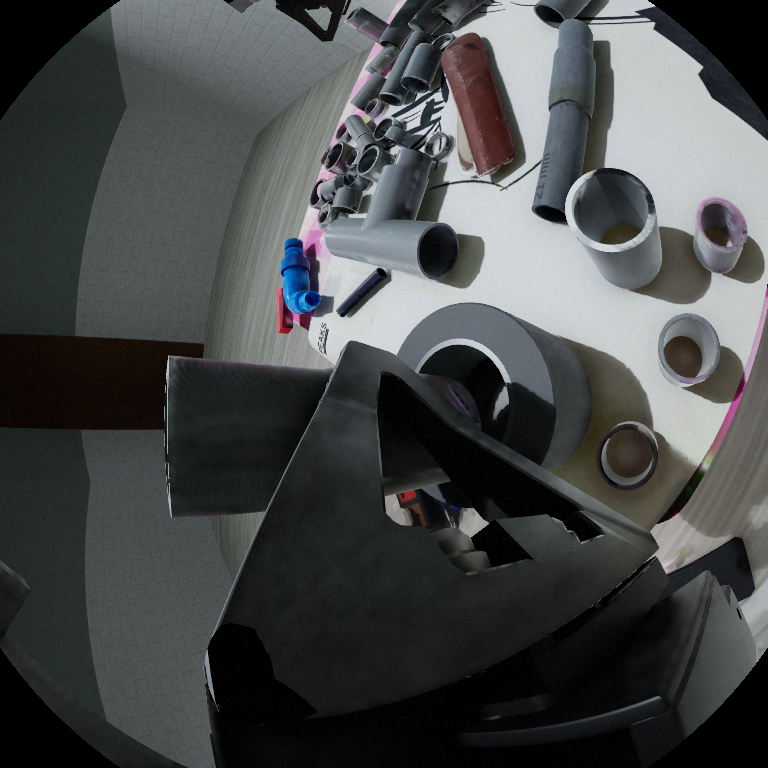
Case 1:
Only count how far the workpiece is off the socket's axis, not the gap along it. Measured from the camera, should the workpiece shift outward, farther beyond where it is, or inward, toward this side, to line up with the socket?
Inward
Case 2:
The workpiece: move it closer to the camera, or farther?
Closer
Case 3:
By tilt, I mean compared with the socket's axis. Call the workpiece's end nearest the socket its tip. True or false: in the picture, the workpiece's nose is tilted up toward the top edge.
False
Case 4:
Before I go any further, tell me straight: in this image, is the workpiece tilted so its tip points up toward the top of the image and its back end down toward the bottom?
No
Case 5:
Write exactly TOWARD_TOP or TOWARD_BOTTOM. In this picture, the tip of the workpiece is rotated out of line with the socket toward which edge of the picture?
TOWARD_BOTTOM
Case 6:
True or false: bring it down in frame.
False
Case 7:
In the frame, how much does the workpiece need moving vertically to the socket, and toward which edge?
8 mm, toward the top edge
